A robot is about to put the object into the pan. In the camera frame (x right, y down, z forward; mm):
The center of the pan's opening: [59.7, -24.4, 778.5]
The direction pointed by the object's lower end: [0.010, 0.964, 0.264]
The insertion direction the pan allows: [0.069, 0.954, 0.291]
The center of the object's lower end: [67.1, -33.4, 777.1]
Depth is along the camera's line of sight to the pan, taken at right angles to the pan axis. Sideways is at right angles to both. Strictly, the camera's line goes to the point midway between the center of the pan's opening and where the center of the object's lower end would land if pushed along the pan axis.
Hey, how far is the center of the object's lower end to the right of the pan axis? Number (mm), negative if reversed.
8

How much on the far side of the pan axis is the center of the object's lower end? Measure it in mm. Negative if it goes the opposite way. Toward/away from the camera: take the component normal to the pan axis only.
2

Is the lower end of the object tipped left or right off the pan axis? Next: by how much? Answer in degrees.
Left, 3 degrees

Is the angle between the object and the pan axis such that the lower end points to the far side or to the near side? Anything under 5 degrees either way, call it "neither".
neither
